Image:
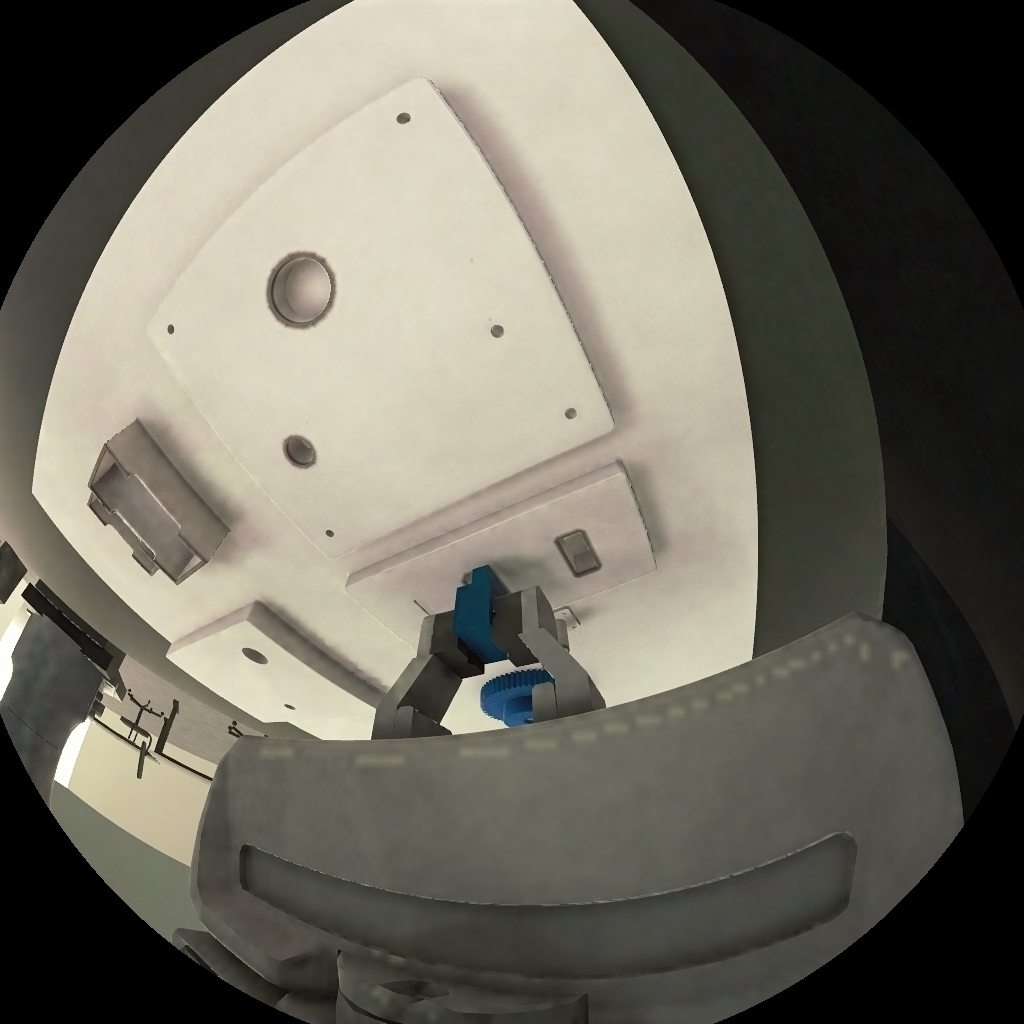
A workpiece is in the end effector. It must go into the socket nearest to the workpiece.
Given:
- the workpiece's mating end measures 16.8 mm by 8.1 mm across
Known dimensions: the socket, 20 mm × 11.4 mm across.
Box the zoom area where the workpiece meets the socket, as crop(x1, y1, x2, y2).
crop(390, 510, 560, 680)
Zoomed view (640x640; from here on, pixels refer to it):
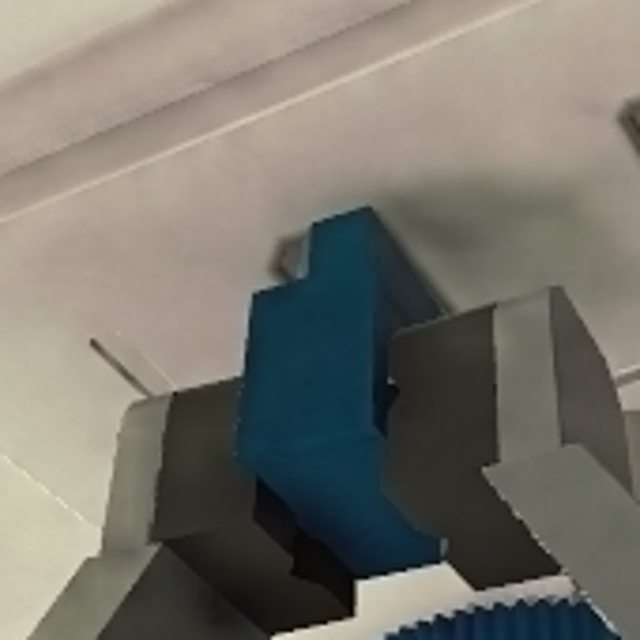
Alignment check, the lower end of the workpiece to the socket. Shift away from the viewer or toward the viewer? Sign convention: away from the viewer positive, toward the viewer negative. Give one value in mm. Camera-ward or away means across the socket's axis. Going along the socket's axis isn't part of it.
10.7
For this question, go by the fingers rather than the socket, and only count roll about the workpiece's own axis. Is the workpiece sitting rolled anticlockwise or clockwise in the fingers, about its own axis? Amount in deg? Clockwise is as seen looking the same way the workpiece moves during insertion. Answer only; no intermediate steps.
0°
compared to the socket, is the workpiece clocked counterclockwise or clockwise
clockwise
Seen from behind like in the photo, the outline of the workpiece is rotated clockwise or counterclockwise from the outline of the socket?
clockwise
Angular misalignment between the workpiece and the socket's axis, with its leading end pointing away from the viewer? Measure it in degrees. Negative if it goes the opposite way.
0
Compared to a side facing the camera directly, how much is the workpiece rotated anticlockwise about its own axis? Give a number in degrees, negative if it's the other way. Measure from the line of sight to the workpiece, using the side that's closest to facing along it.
28
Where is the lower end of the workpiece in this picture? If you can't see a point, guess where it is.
(370, 274)
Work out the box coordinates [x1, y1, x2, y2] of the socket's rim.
[280, 222, 458, 357]
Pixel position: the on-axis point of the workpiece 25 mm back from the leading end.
(361, 500)
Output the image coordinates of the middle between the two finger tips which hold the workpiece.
(371, 374)
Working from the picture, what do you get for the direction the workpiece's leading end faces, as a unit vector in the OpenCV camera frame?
[-0.01, -0.61, 0.80]
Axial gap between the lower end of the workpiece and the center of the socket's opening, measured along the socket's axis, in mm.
6.5 mm
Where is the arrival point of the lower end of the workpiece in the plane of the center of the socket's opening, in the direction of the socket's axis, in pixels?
(371, 224)
